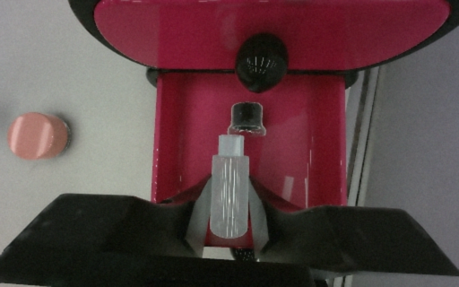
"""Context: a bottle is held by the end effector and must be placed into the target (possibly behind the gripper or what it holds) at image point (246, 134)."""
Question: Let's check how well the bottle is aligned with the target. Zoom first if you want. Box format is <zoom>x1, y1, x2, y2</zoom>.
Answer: <zoom>170, 120, 280, 230</zoom>
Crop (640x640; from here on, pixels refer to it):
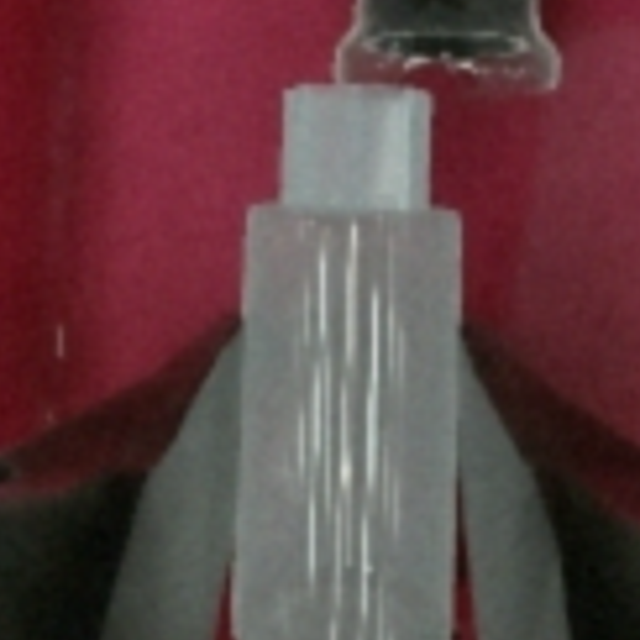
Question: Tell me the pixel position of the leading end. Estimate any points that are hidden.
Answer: (357, 92)
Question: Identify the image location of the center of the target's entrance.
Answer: (445, 84)
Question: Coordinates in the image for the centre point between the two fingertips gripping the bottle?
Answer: (351, 306)
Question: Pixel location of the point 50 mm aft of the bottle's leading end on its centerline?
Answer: (348, 391)
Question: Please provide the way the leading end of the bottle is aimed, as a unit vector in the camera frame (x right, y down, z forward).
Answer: [0.03, -1.00, 0.05]
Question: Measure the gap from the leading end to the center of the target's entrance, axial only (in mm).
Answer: 2.1 mm
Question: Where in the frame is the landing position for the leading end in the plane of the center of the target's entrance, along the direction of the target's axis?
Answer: (358, 80)
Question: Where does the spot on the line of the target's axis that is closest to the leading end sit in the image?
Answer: (444, 96)
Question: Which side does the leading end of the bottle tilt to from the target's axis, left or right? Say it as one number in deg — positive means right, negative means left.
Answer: 0
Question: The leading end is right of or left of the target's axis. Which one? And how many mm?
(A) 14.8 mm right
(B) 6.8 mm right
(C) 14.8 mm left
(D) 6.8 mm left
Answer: C
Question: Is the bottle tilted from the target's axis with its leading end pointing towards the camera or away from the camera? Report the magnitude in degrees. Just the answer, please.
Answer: 0 degrees
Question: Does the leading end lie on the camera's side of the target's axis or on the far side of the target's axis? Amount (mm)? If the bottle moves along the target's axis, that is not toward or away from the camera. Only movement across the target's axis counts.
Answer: Hard to tell from this view: somewhere between 17.0 mm to the camera's side and 11.0 mm to the far side. A closer look or another angle would help.
